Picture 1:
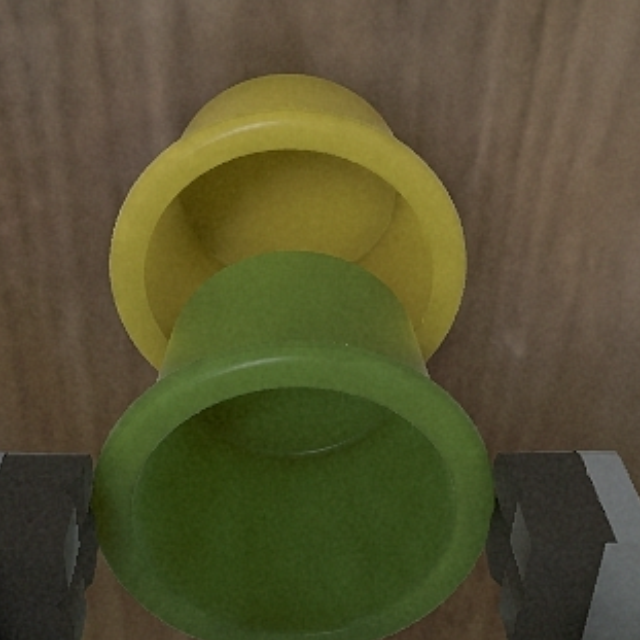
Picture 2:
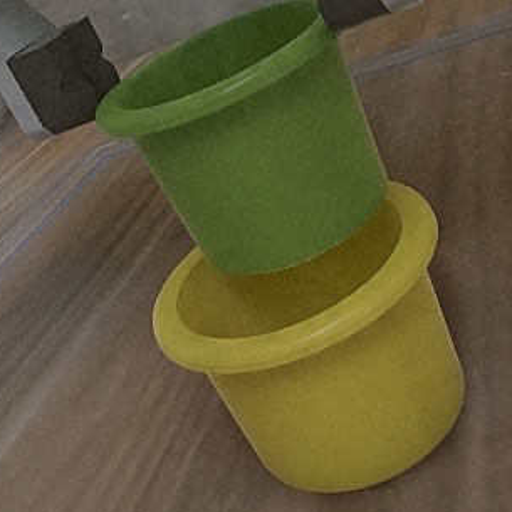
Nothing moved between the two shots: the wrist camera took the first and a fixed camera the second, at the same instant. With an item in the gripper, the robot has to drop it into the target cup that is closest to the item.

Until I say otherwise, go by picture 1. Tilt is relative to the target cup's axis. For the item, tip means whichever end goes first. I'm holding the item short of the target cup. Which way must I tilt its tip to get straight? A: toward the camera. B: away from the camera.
A

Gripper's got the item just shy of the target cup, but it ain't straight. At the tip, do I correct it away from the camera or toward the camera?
Toward

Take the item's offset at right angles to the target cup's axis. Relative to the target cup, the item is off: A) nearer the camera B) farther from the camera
B
